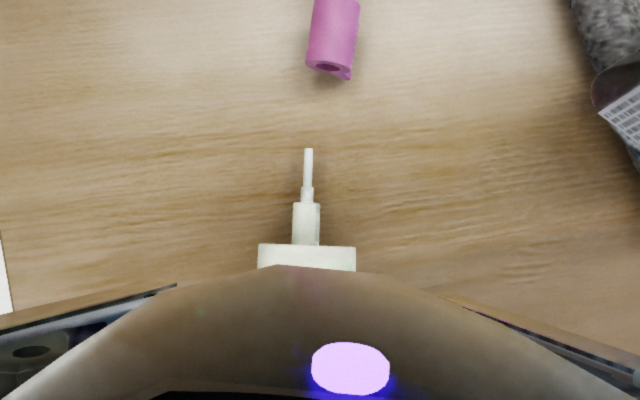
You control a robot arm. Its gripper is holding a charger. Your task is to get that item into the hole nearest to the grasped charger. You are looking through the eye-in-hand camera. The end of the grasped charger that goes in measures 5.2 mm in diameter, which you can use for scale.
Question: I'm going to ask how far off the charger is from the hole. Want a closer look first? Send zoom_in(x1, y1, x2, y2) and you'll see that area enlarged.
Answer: zoom_in(220, 40, 450, 270)
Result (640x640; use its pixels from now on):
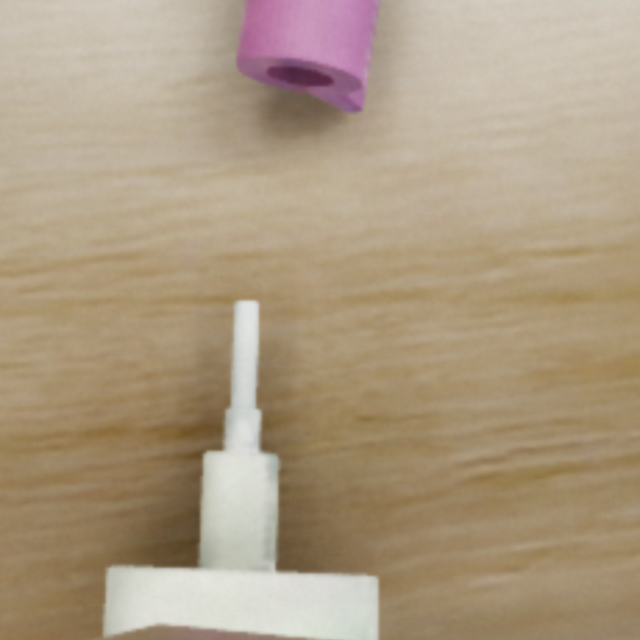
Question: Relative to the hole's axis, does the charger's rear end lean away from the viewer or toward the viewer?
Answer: toward
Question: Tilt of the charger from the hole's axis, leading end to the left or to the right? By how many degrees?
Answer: 6 degrees left
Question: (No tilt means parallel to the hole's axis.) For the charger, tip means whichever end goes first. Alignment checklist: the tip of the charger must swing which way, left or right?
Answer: right
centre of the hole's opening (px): (299, 76)
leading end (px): (247, 304)
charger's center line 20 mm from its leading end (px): (241, 432)
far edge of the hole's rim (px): (298, 84)
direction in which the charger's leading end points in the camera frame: [0.03, -0.98, 0.20]
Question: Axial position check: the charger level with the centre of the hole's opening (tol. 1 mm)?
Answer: no
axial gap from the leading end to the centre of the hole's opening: 34 mm
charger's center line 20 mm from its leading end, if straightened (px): (227, 433)
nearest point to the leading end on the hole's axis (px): (264, 305)
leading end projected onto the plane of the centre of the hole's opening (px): (281, 77)
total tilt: 16 degrees
